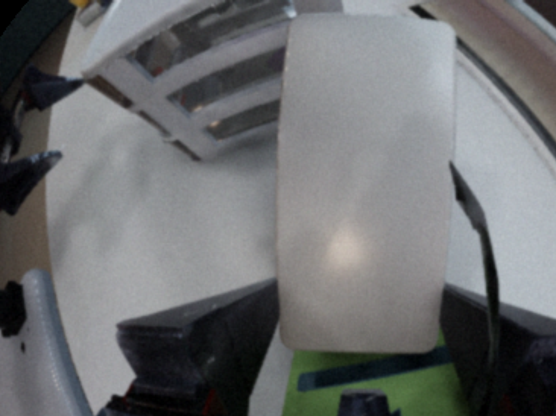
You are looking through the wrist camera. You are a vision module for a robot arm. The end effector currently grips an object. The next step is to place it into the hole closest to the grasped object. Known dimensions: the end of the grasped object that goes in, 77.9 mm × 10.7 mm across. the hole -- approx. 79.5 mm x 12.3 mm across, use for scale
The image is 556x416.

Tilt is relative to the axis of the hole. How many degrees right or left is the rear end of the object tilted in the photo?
15° right.
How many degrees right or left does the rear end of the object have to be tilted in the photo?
15° left.
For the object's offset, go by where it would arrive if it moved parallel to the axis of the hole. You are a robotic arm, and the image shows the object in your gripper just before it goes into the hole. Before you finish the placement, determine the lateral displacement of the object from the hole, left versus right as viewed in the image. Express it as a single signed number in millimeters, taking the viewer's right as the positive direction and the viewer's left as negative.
-10.9 mm
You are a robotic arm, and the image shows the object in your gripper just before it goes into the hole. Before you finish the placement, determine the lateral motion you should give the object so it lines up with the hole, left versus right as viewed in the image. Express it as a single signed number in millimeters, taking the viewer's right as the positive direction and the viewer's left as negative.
+10.9 mm
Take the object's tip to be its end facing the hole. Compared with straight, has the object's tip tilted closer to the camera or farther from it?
Closer to the camera.
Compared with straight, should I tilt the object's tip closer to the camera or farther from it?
Farther from the camera.
